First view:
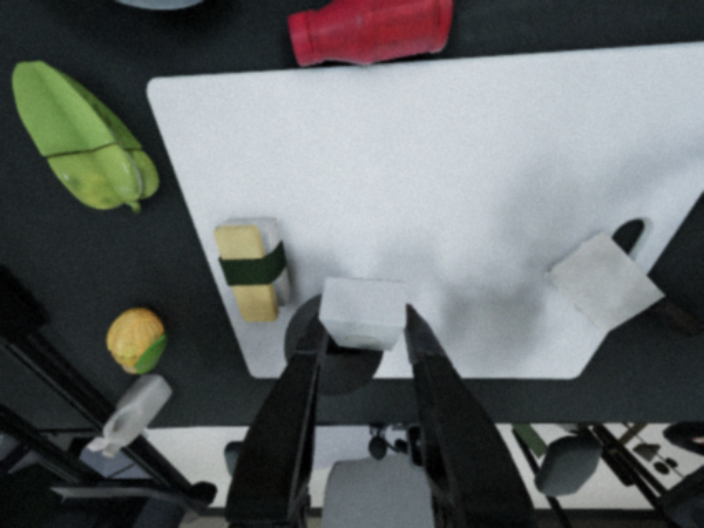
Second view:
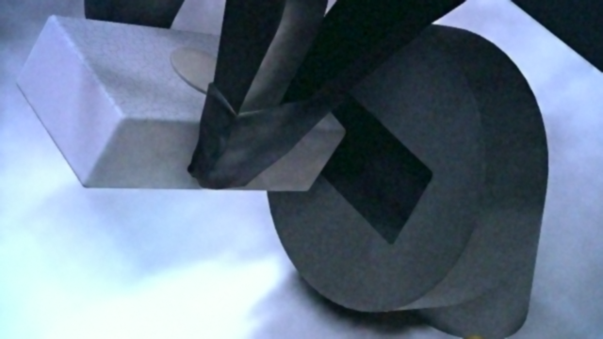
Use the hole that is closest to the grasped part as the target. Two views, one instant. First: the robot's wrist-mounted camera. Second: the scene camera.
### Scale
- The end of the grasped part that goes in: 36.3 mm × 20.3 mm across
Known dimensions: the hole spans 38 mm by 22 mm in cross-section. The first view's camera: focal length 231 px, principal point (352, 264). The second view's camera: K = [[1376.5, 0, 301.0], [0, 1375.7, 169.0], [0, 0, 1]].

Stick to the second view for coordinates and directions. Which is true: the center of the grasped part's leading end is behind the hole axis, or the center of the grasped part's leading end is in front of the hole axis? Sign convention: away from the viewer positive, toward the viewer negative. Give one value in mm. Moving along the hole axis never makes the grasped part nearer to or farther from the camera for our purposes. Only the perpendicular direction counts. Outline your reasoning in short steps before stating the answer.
The second view: leading end at (290, 115), hole at (365, 164)
The first view: leading end at (365, 333), hole at (333, 338)
Let g be the gap along the axis, d the offset away from the second view's camera, and s the offset downward in the second view
s ≈ -11.3 mm
In the second view it looks 19.4 mm out along the axis: 0.67 g + 0.74 d + 0.02 s = 19.4
In the first view it looks 19.4 mm across the axis (right is positive): 1.0 d + 0.05 s = 19.4
Solving: g = 7.2 mm, d = 20.0 mm
=> 20.0
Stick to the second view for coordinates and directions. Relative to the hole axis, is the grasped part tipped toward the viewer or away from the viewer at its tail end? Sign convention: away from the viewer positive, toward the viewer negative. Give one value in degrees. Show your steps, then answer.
If it were straight, the grasped part would be seen about 45° from end-on
It's seen about 45° from end-on
Its tail end leans 45 - 45 = 0°
=> 0
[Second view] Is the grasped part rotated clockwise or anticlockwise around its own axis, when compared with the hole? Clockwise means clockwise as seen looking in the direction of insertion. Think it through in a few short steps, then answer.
Across its leading end, its midline runs from (271, 145) to (310, 84)
Matched to the hole, that would run from (273, 148) to (308, 82)
So it's rolled about 6° clockwise
=> clockwise
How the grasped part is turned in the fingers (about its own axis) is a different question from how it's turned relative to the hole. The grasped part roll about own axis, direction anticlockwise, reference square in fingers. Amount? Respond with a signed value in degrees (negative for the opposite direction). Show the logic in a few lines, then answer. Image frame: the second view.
Across its leading end, its midline runs from (271, 145) to (310, 84)
Square in the fingers, that would run from (273, 148) to (308, 82)
So it's rolled about 6° clockwise
=> -6
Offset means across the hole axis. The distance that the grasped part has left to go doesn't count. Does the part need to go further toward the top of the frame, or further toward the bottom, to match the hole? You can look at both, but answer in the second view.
Further toward the bottom
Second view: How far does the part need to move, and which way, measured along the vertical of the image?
11.3 mm toward the bottom
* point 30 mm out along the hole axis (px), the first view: (327, 328)
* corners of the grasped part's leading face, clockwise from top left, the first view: (341, 316), (392, 321), (391, 351), (337, 346)
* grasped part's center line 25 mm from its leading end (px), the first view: (364, 324)
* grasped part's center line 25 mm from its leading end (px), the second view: (217, 110)
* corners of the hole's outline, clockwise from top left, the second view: (340, 84), (434, 173), (391, 246), (302, 155)
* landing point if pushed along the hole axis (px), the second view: (310, 116)
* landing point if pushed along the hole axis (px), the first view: (365, 335)
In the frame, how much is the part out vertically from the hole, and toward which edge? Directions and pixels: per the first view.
1.3 mm, toward the top edge
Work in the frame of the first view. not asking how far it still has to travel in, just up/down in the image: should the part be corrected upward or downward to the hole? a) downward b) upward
a
